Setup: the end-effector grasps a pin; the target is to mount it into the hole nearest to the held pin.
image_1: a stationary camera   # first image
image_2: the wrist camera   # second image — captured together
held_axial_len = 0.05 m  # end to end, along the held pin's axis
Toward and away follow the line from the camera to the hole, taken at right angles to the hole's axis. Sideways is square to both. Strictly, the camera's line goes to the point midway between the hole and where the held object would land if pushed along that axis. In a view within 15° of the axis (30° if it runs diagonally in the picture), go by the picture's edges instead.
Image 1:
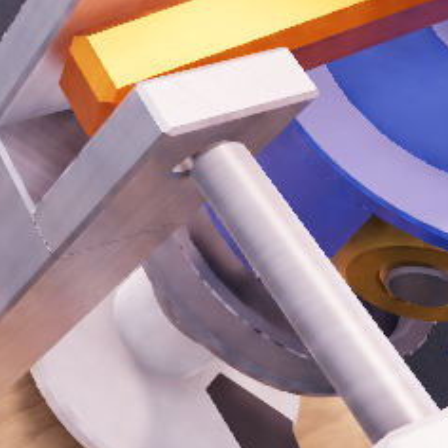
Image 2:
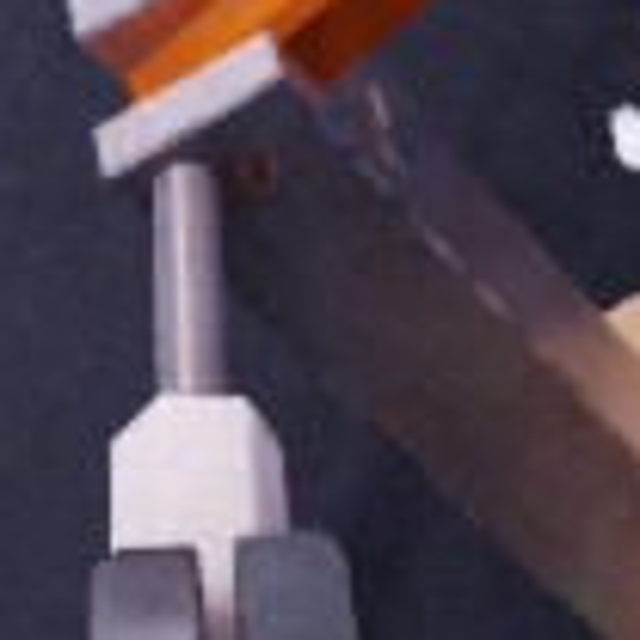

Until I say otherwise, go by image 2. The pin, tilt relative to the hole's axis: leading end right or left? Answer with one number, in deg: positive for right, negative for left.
8
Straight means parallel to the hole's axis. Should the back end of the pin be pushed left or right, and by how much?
Right, 8°
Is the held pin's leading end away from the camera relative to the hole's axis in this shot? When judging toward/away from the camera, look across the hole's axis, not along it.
No
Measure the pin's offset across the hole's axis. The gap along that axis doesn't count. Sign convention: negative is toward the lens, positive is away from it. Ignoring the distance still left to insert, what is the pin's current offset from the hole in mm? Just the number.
-4.4
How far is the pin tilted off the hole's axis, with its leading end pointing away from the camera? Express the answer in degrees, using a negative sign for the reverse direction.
8
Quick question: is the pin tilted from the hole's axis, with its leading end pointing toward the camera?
No
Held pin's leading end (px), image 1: [212, 154]
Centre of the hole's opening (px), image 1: [200, 159]
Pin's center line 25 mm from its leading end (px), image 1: [390, 405]
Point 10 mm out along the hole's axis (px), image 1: [257, 250]
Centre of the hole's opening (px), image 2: [242, 178]
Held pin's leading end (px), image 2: [185, 180]
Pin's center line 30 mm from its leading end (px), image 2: [196, 465]
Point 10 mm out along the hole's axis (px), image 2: [265, 269]
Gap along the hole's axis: 1.8 mm
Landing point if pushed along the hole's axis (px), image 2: [181, 164]
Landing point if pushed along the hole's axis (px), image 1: [202, 138]
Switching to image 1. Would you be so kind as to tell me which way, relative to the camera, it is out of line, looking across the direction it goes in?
Toward the camera
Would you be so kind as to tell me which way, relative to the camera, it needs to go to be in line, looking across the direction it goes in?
Away from the camera
